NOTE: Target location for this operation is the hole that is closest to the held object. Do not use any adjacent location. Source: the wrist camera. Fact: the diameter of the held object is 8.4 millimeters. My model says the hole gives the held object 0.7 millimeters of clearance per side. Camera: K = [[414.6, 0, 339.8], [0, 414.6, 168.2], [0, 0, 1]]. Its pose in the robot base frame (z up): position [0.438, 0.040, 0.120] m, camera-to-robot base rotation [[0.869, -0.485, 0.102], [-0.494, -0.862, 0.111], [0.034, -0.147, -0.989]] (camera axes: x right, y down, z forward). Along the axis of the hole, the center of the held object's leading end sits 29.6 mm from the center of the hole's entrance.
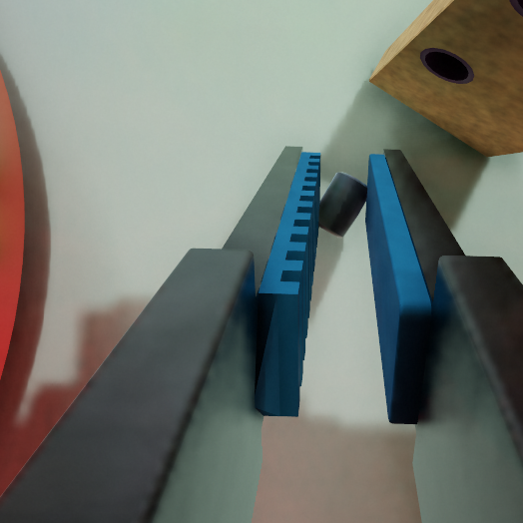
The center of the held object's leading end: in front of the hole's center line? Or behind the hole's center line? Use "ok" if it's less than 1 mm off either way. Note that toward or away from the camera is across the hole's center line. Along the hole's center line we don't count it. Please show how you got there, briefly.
Leading end at [355, 180], hole at [446, 66]
Gap along the axis ≈ 29.6 mm
Pushed straight in, it lands at [418, 66]
Its miss has a component of 12.5 px away from the viewer
Scale that way ≈ 2.13 px/mm
Offset = 12.5 / 2.13 = 5.9 mm
=> behind
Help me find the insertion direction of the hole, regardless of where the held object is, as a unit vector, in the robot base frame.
[0.86, 0.52, 0.00]
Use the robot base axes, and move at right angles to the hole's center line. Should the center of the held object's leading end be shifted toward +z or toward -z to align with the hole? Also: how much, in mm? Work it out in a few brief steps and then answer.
Move to the right ≈ 5.3 mm, along [0.52, -0.86, 0.03]
Move away from the viewer ≈ -5.9 mm, along [0.02, -0.03, -1.00]
z: 5.3 × 0.03 + -5.9 × -1.0 = 6.1 mm
=> 6.1 mm +z
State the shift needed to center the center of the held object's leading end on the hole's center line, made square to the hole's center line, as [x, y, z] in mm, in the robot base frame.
[2.6, -4.4, 6.0]
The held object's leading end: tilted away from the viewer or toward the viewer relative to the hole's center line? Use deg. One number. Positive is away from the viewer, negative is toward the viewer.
0
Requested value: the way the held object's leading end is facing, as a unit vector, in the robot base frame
[0.86, 0.50, 0.00]
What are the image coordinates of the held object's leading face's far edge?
[354, 182]
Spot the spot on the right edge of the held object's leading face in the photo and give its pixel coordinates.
[372, 190]
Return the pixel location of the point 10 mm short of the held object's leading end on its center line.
[331, 220]
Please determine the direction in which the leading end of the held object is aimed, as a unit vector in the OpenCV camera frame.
[0.50, -0.85, 0.14]
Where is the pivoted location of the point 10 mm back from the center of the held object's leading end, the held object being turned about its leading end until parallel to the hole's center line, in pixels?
[332, 221]
